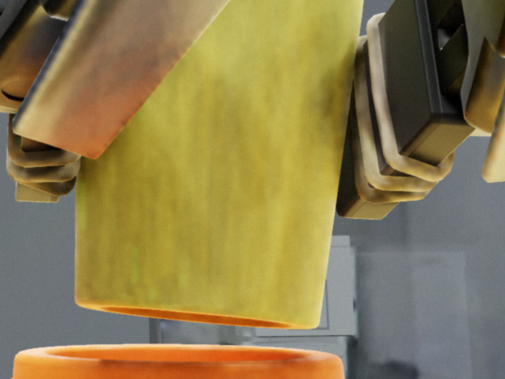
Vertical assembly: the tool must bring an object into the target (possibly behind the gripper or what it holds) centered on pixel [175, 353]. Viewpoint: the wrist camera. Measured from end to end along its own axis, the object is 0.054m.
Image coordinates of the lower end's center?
(194, 317)
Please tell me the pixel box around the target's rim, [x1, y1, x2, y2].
[49, 346, 307, 362]
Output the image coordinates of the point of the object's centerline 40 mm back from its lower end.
(212, 61)
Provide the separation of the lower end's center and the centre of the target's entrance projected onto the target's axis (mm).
5.5 mm
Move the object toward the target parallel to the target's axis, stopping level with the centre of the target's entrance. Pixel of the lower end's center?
(195, 355)
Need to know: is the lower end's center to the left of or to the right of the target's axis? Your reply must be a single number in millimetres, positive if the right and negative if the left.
3.0
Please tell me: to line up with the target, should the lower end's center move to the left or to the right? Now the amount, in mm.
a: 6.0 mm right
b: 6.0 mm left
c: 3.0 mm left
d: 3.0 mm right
c
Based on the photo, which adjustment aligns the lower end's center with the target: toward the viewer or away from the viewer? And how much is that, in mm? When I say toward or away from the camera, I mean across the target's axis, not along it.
Unclear from this view: probably between 3.0 mm toward and 7.0 mm away. I'd look again from closer, or from another side.
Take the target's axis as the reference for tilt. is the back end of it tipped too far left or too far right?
right
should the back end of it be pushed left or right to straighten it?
left
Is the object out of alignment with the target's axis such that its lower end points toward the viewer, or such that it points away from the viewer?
toward
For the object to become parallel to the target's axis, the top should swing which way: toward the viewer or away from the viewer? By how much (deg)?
toward, 4.0 deg
